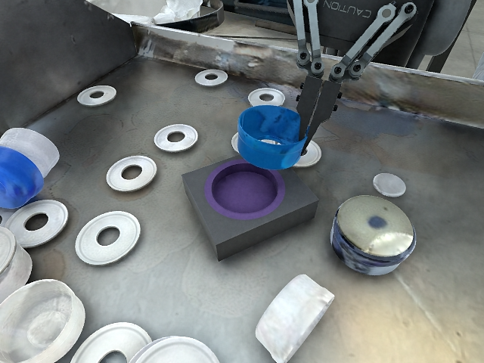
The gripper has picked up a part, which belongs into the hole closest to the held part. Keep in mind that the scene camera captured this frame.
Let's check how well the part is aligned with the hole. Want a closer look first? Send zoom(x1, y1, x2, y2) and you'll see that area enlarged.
zoom(180, 70, 370, 260)
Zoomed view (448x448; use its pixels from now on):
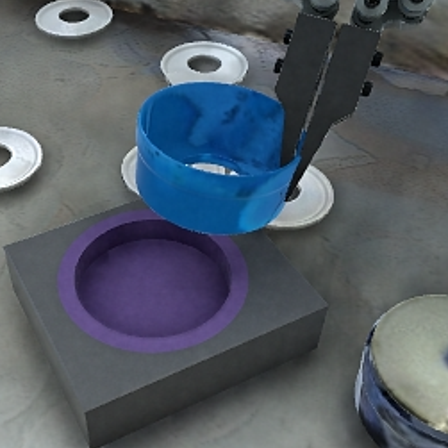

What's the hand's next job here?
Tilt the part's tail end 6 deg left and 4 deg toward the camera, pivoting on its leading end. Shift the part 21.0 mm left and 20.4 mm toward the camera. Then guide it straight in.

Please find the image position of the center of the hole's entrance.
(152, 274)

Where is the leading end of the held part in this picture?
(209, 188)

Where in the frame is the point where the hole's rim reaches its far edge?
(156, 219)

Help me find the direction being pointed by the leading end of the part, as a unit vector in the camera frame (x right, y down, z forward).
[-0.09, 0.72, 0.69]

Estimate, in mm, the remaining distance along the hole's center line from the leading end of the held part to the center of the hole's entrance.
26.5 mm

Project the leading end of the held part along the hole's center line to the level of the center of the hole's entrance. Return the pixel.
(206, 237)

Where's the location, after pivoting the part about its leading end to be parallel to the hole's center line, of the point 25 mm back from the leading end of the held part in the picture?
(213, 134)

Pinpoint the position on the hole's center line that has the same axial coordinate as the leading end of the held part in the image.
(151, 225)
